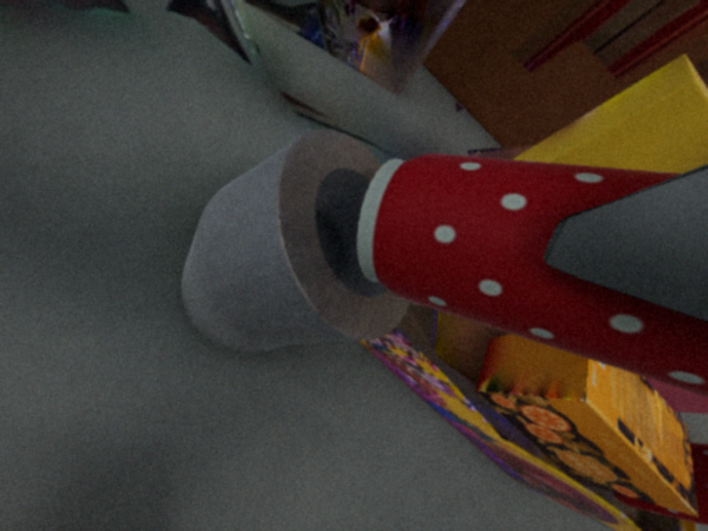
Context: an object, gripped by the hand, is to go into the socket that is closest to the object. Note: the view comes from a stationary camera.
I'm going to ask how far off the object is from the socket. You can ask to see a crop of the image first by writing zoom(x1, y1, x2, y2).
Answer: zoom(240, 70, 600, 430)
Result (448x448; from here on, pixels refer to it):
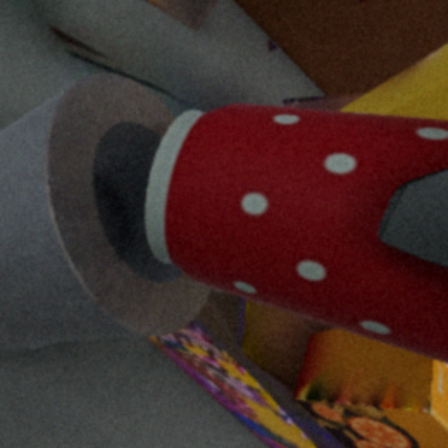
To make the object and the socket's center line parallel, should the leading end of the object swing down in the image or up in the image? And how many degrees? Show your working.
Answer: Leading end at (184, 189)
50 mm back along its center line: (344, 222)
If it were straight, that would be at (343, 138)
The difference has a component of 82.0 px down in the image
At about 3.68 px/mm, that's 82.0 / 3.68 = 22.3 mm
Its back end leans asin(22.3 / 50) = 26° that way, so its leading end points up in the image
=> Down, 26 degrees
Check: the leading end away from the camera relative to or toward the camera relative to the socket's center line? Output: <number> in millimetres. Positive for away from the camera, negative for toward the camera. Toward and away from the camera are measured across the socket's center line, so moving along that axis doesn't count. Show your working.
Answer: Leading end at (184, 189), socket at (152, 201)
Gap along the axis ≈ 13.6 mm
Pushed straight in, it lands at (153, 199)
Its miss has a component of 1.4 px away from the camera
Scale that way ≈ 1.59 px/mm
Offset = 1.4 / 1.59 = 0.9 mm
=> 0.9
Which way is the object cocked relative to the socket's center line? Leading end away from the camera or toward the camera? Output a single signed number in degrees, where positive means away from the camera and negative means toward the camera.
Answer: -2
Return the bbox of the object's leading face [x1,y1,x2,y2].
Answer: [144, 110, 215, 262]
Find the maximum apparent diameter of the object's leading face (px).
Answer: 156 px
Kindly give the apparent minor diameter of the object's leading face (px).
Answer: 65 px
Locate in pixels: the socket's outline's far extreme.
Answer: (190, 188)
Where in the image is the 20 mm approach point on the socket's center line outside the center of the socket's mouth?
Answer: (200, 186)
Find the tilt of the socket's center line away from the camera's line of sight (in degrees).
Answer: 55 degrees
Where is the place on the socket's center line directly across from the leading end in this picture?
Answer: (183, 191)
